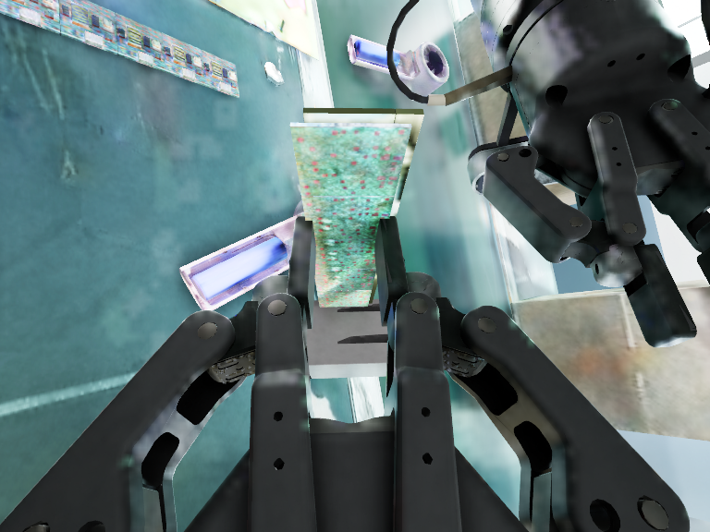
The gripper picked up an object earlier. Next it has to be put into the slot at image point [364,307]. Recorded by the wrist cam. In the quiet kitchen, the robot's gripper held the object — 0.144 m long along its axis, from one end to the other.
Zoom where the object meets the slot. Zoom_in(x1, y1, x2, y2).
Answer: zoom_in(270, 180, 410, 320)
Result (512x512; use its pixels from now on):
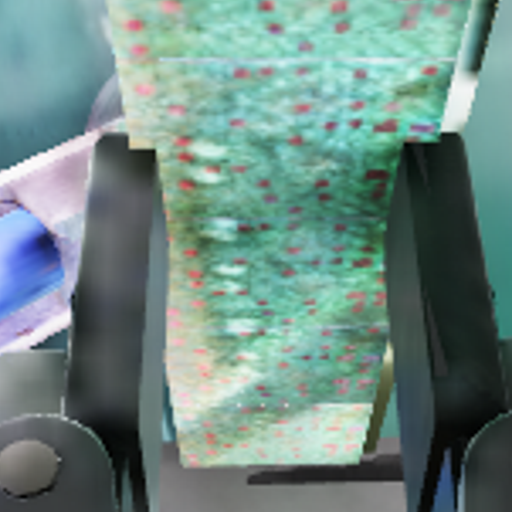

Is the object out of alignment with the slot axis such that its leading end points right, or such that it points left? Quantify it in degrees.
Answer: 0 degrees

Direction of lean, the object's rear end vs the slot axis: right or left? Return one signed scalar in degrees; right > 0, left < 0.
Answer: 0

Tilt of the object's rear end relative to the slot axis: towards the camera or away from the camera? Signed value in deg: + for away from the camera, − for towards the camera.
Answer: -1

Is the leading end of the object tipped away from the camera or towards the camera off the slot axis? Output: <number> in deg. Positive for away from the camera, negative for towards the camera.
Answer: 1

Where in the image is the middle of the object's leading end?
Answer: x=279, y=453

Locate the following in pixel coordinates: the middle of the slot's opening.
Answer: x=345, y=468

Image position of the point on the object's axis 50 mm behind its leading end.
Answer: x=286, y=334

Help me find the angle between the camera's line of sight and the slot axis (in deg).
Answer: 20 degrees

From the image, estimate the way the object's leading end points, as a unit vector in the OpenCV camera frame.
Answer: [-0.04, 0.43, 0.90]

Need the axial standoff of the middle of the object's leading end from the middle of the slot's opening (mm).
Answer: 0 mm

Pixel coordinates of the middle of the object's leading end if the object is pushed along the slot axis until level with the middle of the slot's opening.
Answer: x=279, y=454
